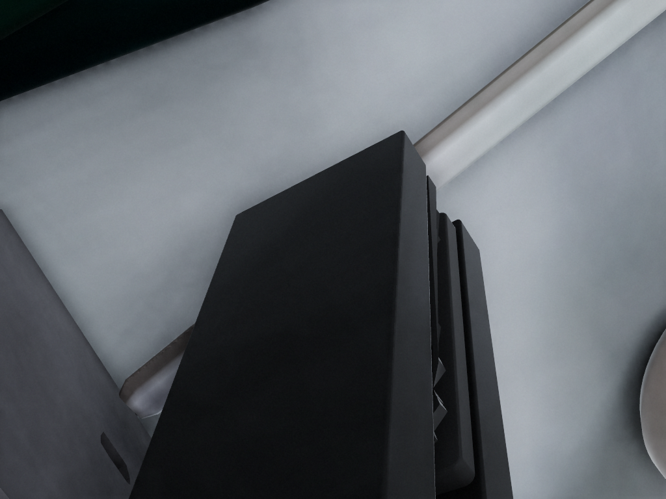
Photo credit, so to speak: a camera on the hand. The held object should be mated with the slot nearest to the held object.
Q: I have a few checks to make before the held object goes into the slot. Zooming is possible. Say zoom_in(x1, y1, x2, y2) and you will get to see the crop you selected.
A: zoom_in(10, 299, 210, 499)
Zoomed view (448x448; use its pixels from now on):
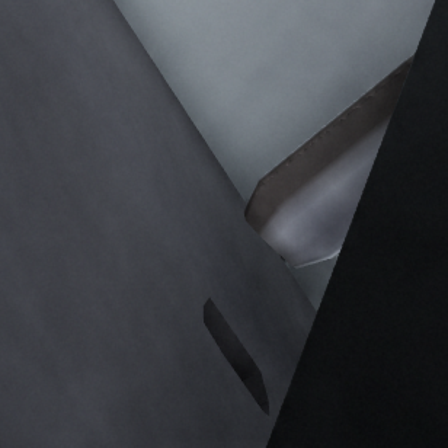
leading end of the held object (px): x=269, y=235
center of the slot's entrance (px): x=236, y=354
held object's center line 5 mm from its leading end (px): x=328, y=187
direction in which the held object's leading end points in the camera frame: [-0.78, 0.63, -0.07]
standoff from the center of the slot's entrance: 6 mm
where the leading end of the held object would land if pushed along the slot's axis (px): x=182, y=277
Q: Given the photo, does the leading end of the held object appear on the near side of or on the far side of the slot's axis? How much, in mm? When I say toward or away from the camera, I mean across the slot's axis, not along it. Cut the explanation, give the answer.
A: 4 mm to the near side
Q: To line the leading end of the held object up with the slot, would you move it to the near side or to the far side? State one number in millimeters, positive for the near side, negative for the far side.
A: -4
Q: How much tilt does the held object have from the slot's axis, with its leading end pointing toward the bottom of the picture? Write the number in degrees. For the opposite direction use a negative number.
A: 13
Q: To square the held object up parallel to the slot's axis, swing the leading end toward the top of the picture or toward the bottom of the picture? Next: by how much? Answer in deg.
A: 13° up
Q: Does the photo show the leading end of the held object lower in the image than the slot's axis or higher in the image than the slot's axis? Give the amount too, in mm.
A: 6 mm higher
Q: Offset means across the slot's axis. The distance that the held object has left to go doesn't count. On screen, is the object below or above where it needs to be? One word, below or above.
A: above
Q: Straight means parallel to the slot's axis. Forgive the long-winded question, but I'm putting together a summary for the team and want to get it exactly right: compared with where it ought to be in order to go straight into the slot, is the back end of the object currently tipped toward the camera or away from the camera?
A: Toward
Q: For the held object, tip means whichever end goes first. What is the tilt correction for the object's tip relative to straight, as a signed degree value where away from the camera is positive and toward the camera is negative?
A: -2°
